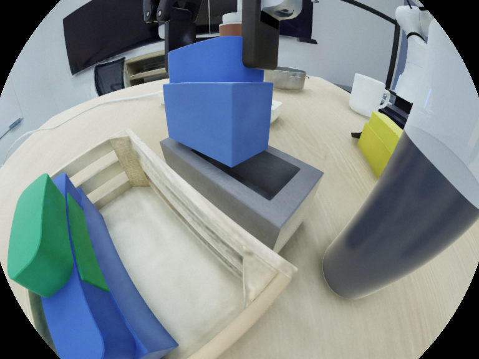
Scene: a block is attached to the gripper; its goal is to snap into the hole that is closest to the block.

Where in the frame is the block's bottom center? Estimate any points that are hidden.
(212, 141)
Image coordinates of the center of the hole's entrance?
(242, 158)
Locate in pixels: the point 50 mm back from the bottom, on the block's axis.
(210, 59)
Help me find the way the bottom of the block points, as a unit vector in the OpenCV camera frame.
[-0.02, 0.82, 0.57]
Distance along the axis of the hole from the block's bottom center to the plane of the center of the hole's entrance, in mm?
6.1 mm
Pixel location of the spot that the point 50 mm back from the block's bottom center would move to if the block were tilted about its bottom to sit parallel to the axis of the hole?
(205, 60)
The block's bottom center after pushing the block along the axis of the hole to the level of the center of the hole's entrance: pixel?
(213, 149)
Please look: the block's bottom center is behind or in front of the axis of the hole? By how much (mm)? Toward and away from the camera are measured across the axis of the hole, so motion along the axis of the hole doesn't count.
Behind, 12.0 mm
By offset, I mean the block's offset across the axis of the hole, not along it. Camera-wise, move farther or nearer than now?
Nearer
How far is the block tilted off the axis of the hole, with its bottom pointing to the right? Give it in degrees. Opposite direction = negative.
-2.3
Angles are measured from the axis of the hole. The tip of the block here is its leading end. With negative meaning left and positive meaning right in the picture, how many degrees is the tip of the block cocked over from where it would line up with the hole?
-2.3°
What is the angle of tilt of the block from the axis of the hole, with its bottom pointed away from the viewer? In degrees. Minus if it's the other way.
-8.3
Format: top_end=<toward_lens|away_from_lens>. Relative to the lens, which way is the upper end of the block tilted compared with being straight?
top_end=away_from_lens
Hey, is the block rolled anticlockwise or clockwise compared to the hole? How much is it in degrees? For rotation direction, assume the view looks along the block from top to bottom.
Anticlockwise, 1.0 deg
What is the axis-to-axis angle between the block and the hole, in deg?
8.6 deg
